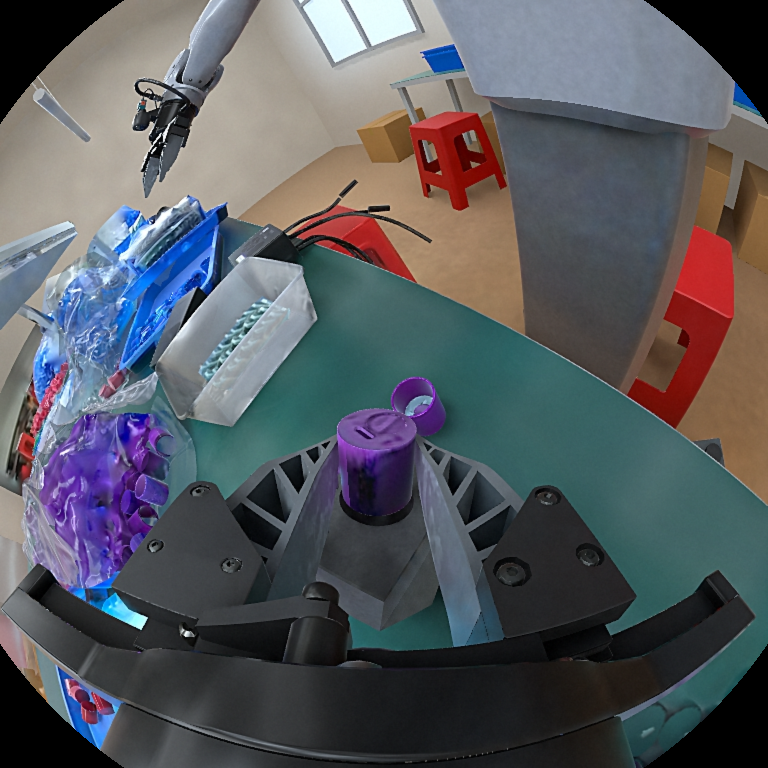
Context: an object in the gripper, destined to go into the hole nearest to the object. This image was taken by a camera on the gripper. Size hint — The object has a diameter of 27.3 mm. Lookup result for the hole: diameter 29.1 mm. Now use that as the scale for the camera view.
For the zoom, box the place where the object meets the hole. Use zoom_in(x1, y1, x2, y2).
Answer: zoom_in(270, 360, 440, 530)
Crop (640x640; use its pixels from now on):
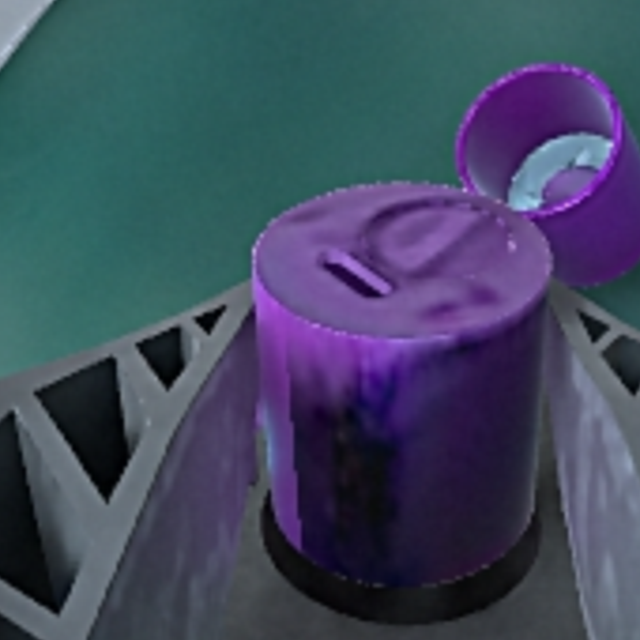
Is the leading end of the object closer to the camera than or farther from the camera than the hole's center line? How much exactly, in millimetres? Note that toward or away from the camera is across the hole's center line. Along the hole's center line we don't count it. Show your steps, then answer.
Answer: Leading end at (403, 494), hole at (401, 521)
Gap along the axis ≈ 1.6 mm
Pushed straight in, it lands at (402, 505)
Its miss has a component of 15.5 px farther from the camera
Scale that way ≈ 6.5 px/mm
Offset = 15.5 / 6.5 = 2.4 mm
So: 2.4 mm farther
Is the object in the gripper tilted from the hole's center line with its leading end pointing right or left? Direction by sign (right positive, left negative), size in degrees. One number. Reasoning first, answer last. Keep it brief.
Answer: Leading end at (403, 494)
30 mm back along its center line: (401, 252)
If it were straight, that would be at (419, 253)
The difference has a component of 17.3 px left
At about 10.97 px/mm, that's 17.3 / 10.97 = 1.6 mm
Its rear end leans asin(1.6 / 30) = 3° that way, so its leading end points right
So: +3
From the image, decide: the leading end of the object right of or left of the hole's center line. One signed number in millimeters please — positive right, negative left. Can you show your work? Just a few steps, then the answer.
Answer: Leading end at (403, 494), hole at (401, 521)
Gap along the axis ≈ 1.6 mm
Pushed straight in, it lands at (402, 505)
Its miss has a component of 0.5 px right
Scale that way ≈ 9.56 px/mm
Offset = 0.5 / 9.56 = 0.1 mm
So: +0.1
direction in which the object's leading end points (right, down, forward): [-0.01, 0.91, 0.40]
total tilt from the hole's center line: 3 degrees
